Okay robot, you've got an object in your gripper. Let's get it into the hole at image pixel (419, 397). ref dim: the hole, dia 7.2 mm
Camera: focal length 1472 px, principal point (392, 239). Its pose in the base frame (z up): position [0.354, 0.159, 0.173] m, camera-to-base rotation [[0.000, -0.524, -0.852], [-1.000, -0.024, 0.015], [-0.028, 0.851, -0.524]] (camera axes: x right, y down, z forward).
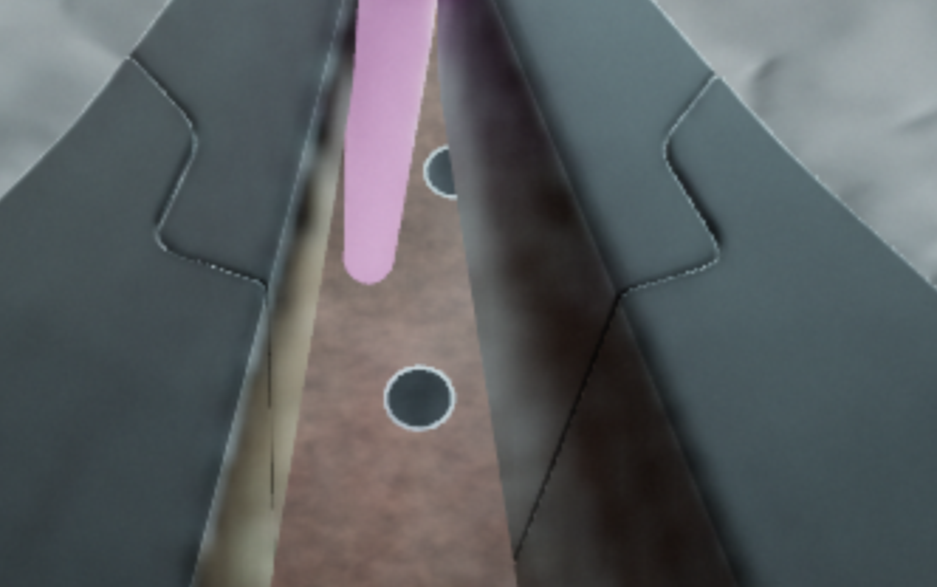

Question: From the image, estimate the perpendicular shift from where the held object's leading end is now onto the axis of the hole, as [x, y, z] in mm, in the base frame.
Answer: [0.2, -5.3, 9.8]
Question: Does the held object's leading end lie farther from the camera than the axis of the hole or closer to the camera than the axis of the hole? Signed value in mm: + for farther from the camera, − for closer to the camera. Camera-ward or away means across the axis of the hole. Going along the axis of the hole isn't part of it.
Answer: 10.3
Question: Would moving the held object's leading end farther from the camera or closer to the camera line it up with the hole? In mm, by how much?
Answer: closer, 10.3 mm
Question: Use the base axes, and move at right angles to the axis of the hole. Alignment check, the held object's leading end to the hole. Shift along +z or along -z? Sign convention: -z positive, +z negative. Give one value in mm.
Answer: -9.8
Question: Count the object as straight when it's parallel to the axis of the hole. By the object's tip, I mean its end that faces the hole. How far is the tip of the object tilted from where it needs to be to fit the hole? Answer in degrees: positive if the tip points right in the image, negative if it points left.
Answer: -6°
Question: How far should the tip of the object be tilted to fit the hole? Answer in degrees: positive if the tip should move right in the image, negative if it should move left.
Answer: +6°
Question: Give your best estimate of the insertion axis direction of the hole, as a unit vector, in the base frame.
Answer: [-1.00, -0.04, 0.00]
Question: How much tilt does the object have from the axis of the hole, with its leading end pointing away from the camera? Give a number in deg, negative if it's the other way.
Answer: 2
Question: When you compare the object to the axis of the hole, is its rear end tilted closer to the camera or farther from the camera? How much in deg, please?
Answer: closer, 2 degrees
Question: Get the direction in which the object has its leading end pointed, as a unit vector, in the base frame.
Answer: [-1.00, 0.06, -0.03]
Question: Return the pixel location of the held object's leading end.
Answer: (368, 264)
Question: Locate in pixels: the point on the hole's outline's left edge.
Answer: (387, 400)
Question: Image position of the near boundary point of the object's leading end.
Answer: (370, 286)
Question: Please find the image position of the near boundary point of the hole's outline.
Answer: (422, 427)
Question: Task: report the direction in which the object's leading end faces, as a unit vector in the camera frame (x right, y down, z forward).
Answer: [-0.06, 0.49, 0.87]
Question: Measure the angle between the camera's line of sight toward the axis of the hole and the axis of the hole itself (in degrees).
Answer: 26 degrees
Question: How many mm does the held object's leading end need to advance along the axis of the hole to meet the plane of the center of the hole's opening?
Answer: 12.9 mm
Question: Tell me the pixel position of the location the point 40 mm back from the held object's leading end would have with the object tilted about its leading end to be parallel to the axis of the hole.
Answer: (340, 24)
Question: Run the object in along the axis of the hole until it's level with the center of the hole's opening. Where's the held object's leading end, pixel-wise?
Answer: (374, 320)
